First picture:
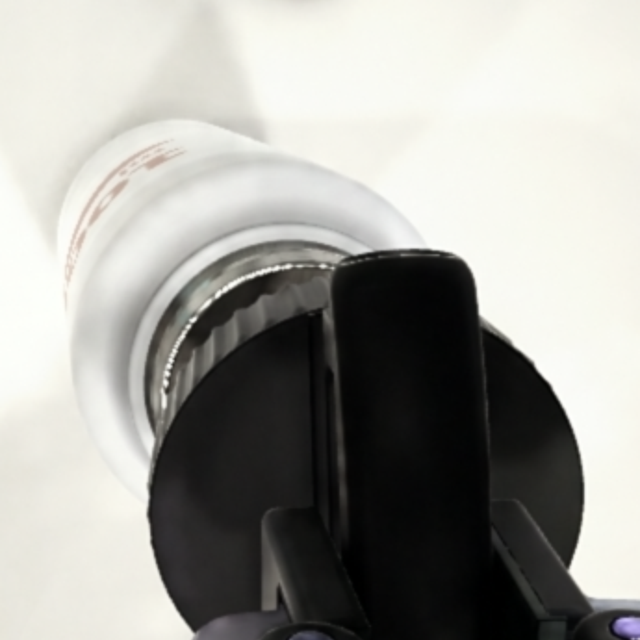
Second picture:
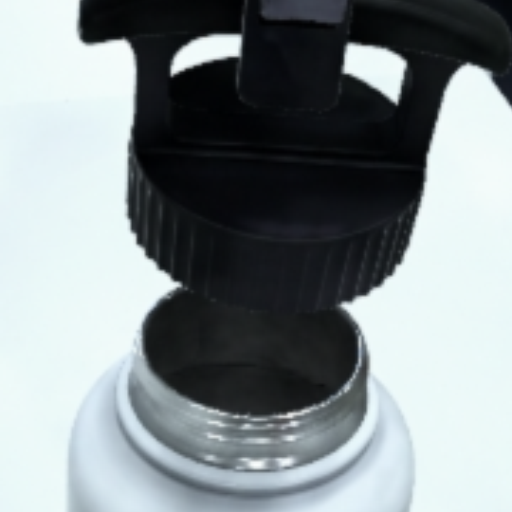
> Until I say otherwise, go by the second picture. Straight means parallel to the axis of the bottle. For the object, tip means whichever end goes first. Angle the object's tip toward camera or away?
toward

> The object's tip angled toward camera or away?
away

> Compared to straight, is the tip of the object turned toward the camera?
No

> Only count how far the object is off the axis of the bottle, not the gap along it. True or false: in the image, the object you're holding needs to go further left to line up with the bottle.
True

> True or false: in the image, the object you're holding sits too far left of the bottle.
False

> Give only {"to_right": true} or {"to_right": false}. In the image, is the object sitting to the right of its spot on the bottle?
{"to_right": true}

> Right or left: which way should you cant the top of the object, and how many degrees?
Left, 2.7 degrees

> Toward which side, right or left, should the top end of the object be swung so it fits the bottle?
left

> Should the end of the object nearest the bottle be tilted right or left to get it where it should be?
right
